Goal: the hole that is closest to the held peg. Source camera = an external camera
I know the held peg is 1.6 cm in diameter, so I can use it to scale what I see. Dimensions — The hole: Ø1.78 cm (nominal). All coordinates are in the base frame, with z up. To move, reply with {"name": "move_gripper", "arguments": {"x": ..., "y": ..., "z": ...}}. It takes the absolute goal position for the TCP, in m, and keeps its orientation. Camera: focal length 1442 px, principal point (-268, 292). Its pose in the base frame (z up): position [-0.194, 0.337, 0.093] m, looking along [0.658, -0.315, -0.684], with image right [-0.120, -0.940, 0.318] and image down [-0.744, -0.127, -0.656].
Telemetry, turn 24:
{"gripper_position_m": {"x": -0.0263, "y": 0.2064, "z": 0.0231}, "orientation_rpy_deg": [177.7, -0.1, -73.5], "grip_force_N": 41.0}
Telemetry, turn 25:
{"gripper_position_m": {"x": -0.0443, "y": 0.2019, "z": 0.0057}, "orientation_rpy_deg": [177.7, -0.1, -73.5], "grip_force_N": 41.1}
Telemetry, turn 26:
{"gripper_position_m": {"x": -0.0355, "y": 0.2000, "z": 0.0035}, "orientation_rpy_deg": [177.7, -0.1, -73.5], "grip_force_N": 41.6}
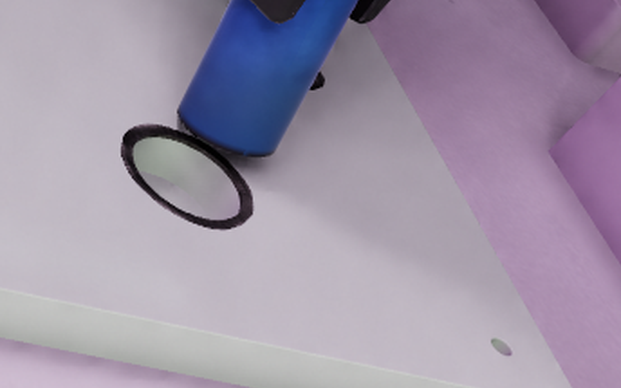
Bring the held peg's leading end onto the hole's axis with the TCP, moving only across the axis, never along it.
{"name": "move_gripper", "arguments": {"x": -0.0450, "y": 0.2091, "z": 0.0035}}
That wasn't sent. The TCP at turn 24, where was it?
{"x": -0.0263, "y": 0.2064, "z": 0.0231}
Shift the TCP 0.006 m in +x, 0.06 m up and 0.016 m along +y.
{"name": "move_gripper", "arguments": {"x": -0.0295, "y": 0.2160, "z": 0.0635}}
